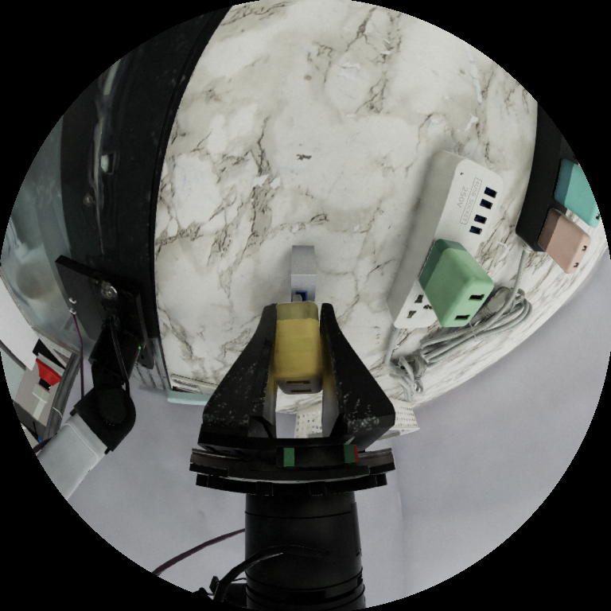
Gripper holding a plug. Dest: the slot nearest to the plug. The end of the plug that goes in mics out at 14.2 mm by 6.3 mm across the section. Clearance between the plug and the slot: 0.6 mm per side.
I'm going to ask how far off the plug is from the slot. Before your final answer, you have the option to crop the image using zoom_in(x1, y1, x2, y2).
zoom_in(260, 280, 360, 380)
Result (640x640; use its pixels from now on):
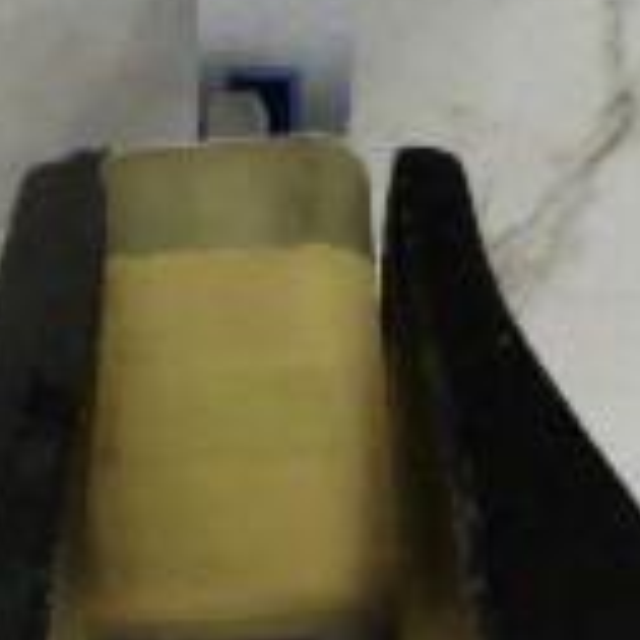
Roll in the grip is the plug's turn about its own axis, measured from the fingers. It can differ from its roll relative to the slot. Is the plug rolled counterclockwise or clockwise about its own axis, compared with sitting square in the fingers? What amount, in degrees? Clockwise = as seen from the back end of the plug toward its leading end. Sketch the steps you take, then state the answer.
Across its leading end, its midline runs from (219,134) to (266,130)
Square in the fingers, that would run from (219,132) to (266,132)
So it's rolled about 6° counterclockwise
So: counterclockwise, 6°
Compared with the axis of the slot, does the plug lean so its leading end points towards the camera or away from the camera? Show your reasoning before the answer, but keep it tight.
If it were straight, the plug would be seen about 45° from end-on
It's seen about 51° from end-on
Its back end leans 51 - 45 = 6° away from the camera, so its leading end points towards the camera
So: towards
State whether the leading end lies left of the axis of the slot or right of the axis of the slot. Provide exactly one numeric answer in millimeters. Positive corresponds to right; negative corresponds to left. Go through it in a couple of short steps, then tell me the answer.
Leading end at (243,132), slot at (262,124)
Gap along the axis ≈ 1.1 mm
Pushed straight in, it lands at (243,125)
Its miss has a component of 19.0 px left
Scale that way ≈ 8.94 px/mm
Offset = 19.0 / 8.94 = 2.1 mm
So: -2.1
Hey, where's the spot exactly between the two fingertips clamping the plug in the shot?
(236,266)
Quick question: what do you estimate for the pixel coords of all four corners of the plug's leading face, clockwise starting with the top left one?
(211,92), (260,88), (272,169), (226,172)
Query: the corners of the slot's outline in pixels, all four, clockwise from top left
(228,73), (298,74), (292,171), (228,170)
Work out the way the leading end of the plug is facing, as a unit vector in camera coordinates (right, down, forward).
[-0.03, -0.79, 0.61]
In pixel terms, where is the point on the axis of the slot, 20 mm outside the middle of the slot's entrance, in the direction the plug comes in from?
(264,263)
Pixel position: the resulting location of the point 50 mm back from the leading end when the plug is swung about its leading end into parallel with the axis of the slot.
(244,536)
